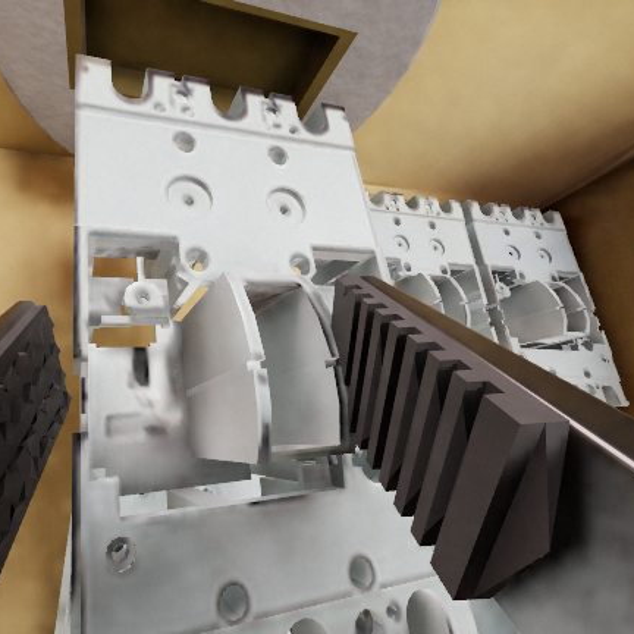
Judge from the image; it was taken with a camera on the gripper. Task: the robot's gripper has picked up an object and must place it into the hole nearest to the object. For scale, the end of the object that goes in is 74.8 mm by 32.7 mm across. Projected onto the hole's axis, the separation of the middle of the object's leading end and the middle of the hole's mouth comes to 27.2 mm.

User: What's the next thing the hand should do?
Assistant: Tilt the object's tail end 5° left, pivoting on its leading end. Turn it 3° counterclockwise, as seen from its tail end. Shift the object 0.6 mm to the near side. Then slide it straight in.
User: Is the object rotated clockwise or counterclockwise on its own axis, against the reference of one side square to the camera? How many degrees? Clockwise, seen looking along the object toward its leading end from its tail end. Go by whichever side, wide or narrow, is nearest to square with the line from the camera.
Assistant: clockwise, 24°
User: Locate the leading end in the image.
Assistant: (204, 131)
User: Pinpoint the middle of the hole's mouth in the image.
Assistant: (203, 63)
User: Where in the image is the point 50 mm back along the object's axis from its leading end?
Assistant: (223, 283)
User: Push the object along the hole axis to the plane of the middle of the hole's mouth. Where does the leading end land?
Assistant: (202, 65)
